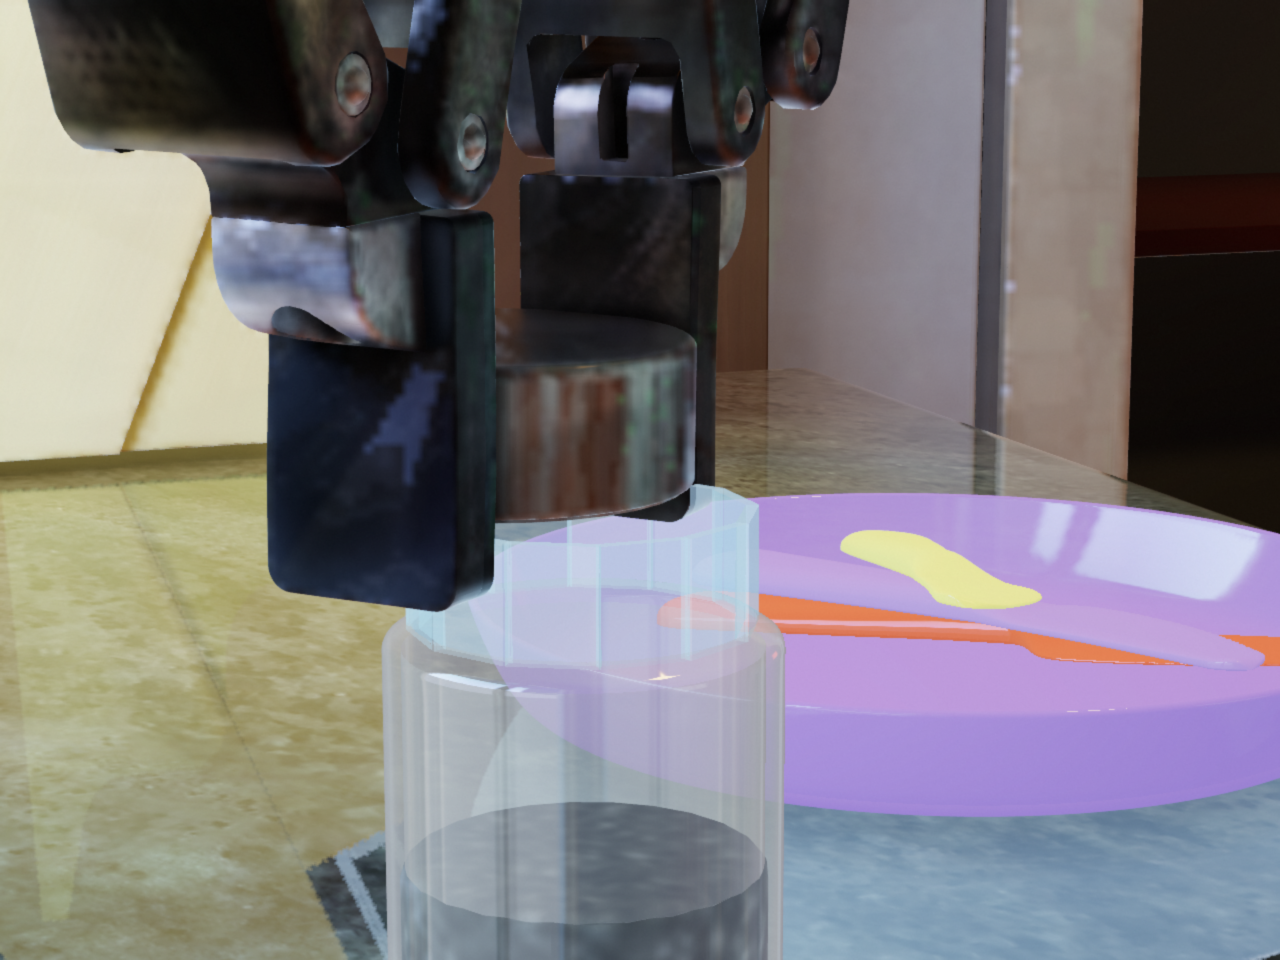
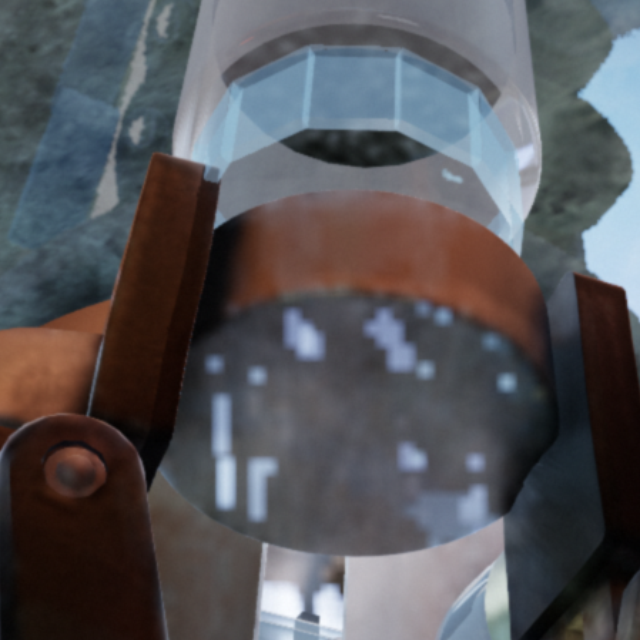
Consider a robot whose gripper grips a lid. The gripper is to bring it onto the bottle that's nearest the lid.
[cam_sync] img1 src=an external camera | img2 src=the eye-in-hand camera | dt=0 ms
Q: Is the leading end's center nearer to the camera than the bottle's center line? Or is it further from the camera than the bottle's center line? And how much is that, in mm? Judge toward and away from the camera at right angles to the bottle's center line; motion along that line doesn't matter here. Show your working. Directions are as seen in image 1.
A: Image 1: leading end at [489, 481], bottle at [582, 508]
Image 2: leading end at [357, 335], bottle at [353, 254]
Let g be the gap along the axis, d the offset away from image 1's camera, and s the offset to the right in image 1
s ≈ -9.7 mm
In image 1 it looks 2.9 mm out along the axis: 0.98 g + 0.2 d = 2.9
In image 2 it looks 0.8 mm across the axis (right is positive): -0.97 d - 0.24 s = 0.8
Solving: g = 2.6 mm, d = 1.6 mm
=> Further, 1.6 mm
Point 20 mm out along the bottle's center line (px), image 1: [581, 318]
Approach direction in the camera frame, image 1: [0.00, 0.98, 0.19]
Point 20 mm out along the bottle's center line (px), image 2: [346, 395]
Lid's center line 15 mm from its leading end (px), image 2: [352, 439]
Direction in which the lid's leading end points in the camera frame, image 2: [-0.02, -0.72, 0.70]
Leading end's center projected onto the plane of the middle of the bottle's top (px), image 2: [357, 317]
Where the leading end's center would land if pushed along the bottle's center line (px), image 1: [489, 506]
